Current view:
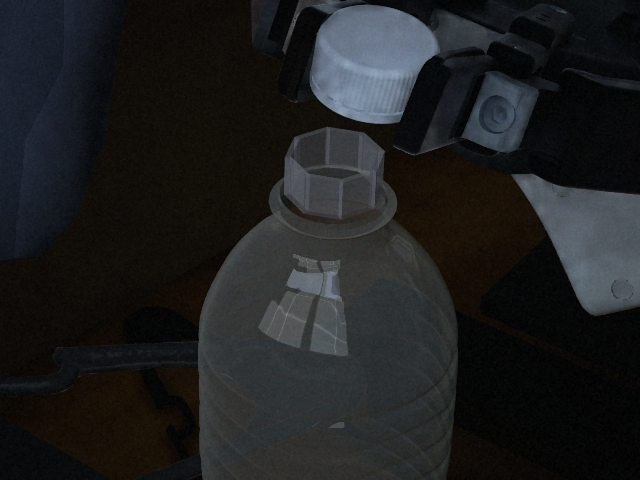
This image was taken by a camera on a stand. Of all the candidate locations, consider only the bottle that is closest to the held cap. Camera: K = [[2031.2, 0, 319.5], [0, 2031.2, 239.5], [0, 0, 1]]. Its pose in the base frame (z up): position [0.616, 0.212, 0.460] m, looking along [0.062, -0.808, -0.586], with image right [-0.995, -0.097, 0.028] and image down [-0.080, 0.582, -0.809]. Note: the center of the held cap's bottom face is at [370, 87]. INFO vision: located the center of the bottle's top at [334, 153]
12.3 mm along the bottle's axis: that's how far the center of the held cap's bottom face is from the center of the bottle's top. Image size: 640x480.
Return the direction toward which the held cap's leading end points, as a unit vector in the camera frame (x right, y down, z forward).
[-0.14, 0.76, 0.64]
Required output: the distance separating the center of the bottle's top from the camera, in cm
47.2 cm
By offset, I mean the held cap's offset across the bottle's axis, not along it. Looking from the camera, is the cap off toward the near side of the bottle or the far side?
Far side
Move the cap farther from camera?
No
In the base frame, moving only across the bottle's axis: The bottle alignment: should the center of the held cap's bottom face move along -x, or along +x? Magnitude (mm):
+x, 6.9 mm
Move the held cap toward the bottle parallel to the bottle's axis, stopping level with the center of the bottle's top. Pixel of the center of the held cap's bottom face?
[367, 131]
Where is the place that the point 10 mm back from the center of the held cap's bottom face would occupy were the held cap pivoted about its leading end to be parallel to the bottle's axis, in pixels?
[372, 49]
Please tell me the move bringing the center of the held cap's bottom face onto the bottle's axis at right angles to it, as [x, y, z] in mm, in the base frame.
[6.9, 10.6, 0.0]
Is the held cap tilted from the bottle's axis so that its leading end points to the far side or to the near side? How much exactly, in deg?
far side, 4 degrees
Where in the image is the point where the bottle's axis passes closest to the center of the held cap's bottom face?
[336, 108]
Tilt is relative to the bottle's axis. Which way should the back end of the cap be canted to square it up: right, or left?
It should be canted left.
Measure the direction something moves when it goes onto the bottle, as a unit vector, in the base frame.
[0.00, 0.00, -1.00]
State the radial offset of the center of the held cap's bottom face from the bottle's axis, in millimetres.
12.6 mm
